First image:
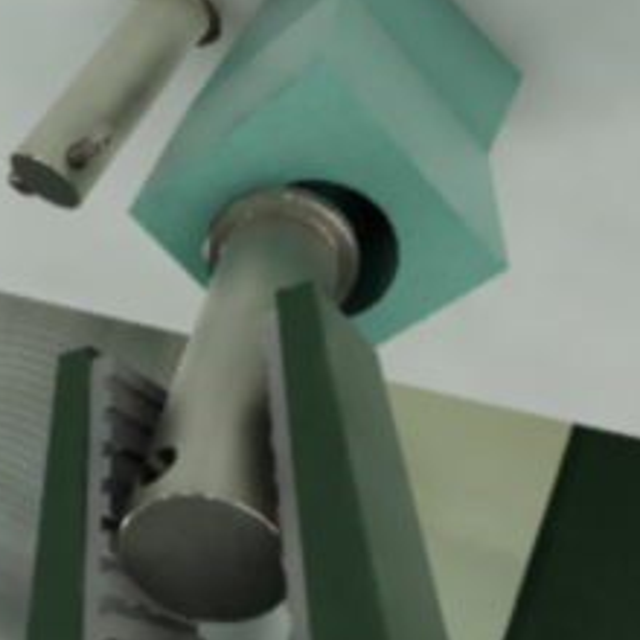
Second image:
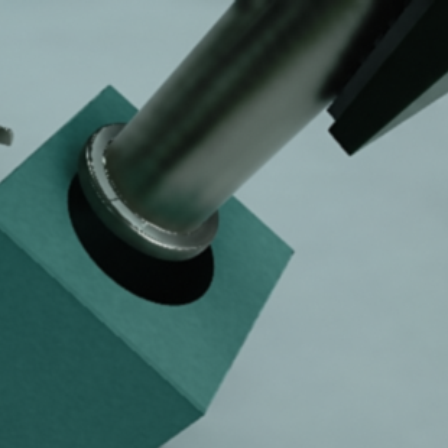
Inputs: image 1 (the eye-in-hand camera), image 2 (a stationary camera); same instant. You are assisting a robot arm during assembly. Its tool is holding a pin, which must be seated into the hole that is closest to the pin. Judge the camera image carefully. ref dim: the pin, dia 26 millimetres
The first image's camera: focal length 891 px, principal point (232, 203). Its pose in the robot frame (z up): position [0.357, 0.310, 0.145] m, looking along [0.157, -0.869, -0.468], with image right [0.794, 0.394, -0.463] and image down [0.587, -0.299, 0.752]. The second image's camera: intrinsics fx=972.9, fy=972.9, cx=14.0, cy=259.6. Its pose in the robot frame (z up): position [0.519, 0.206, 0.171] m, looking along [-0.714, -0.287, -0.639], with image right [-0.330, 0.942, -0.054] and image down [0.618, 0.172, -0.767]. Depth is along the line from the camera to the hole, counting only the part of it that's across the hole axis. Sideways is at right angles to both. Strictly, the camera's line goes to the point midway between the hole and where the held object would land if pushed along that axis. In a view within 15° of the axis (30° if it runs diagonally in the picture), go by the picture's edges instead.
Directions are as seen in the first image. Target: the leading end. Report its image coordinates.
(282, 252)

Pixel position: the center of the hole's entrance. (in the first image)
(315, 253)

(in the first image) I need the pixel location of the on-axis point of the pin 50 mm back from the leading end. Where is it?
(230, 458)

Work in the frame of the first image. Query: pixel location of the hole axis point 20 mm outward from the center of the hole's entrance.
(304, 321)

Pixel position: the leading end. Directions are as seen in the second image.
(143, 196)

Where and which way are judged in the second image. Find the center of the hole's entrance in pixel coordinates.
(142, 230)

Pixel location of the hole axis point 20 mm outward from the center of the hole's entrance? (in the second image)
(219, 153)

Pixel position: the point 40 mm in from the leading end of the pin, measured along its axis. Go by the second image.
(312, 21)

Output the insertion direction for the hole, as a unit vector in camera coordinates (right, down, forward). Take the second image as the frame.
[-0.47, 0.55, 0.69]

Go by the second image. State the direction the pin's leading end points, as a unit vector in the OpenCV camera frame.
[-0.48, 0.55, 0.68]

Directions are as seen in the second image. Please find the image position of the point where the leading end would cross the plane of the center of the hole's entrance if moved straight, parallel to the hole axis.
(137, 203)

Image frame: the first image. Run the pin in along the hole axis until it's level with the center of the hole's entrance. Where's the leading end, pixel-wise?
(283, 246)

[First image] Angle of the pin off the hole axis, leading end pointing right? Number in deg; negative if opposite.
0.3

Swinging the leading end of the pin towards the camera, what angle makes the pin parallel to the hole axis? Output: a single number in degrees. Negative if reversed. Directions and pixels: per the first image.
0.5

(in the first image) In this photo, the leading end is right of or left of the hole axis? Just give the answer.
Left

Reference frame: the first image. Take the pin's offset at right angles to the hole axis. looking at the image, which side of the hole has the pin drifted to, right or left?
left
